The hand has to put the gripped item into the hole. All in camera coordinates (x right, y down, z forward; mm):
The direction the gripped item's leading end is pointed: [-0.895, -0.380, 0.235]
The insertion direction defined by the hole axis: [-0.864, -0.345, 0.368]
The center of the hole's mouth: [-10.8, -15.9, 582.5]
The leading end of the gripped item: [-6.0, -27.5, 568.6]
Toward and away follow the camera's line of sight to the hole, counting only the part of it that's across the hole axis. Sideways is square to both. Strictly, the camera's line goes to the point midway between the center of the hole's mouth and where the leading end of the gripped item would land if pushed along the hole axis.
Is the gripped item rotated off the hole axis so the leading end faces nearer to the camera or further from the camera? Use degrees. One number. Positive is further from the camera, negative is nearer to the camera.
-8

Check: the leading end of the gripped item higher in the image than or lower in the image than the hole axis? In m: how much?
higher, 0.013 m

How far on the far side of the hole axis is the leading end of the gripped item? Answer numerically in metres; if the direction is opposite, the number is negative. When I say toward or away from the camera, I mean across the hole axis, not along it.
-0.012

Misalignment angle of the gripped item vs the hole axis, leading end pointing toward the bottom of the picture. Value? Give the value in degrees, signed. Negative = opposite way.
-1
